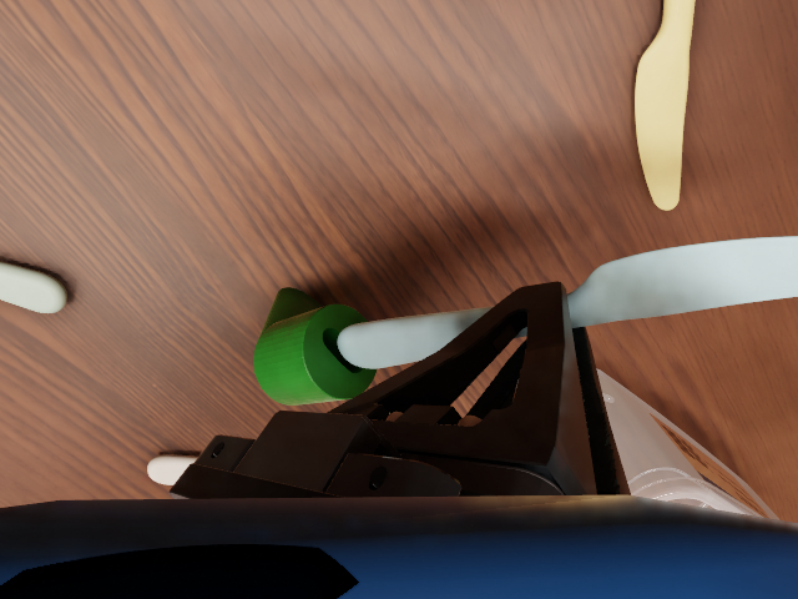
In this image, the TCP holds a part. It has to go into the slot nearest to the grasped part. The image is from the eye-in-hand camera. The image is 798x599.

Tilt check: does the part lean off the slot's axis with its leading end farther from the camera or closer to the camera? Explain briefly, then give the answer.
Leading end at (343, 350)
50 mm back along its center line: (450, 332)
If it were straight, that would be at (434, 330)
The difference has a component of 16.4 px farther from the camera
At about 1.9 px/mm, that's 16.4 / 1.9 = 8.6 mm
Its tail end leans asin(8.6 / 50) = 10° that way, so its leading end points closer to the camera
Final answer: Closer
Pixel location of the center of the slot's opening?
(343, 350)
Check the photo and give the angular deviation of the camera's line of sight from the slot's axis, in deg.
39°
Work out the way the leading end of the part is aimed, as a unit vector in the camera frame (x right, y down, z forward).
[-0.81, 0.18, 0.56]
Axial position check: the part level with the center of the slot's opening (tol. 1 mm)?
Yes
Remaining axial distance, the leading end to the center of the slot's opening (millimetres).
0.2 mm
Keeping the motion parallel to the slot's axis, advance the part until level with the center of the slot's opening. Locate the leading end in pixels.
(342, 350)
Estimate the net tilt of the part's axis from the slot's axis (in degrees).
10°
